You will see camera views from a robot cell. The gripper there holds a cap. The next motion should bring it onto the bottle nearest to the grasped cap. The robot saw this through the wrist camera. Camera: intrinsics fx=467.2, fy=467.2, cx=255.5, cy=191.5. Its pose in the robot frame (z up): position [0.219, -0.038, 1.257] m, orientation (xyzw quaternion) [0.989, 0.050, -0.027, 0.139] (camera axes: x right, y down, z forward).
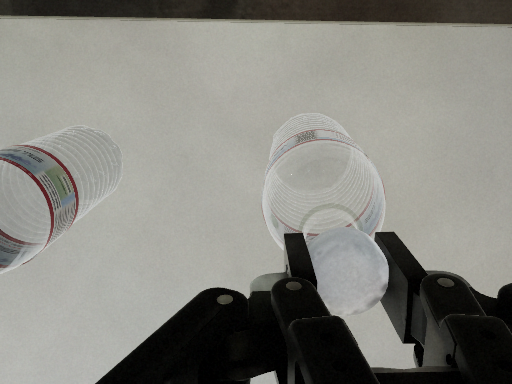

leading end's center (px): [341, 265]
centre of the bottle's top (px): [332, 244]
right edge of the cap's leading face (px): [381, 255]
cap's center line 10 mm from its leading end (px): [347, 277]
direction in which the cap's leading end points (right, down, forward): [-0.02, -0.21, 0.98]
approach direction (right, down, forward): [0.07, -0.27, 0.96]
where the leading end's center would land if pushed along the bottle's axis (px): [334, 238]
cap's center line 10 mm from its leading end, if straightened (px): [344, 278]

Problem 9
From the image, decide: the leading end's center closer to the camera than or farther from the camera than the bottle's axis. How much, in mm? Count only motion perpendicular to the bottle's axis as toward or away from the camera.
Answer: closer, 2.4 mm

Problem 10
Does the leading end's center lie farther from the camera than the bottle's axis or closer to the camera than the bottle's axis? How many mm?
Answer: closer, 2.4 mm

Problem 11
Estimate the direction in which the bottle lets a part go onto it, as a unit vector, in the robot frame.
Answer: [0.00, 0.00, -1.00]

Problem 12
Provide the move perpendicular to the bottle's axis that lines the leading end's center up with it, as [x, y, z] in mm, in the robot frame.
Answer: [-0.2, -2.6, 0.0]

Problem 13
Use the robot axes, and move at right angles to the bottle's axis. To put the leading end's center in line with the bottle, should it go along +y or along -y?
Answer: -y

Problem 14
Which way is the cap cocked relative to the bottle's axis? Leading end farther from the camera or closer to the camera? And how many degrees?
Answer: farther, 2.1°
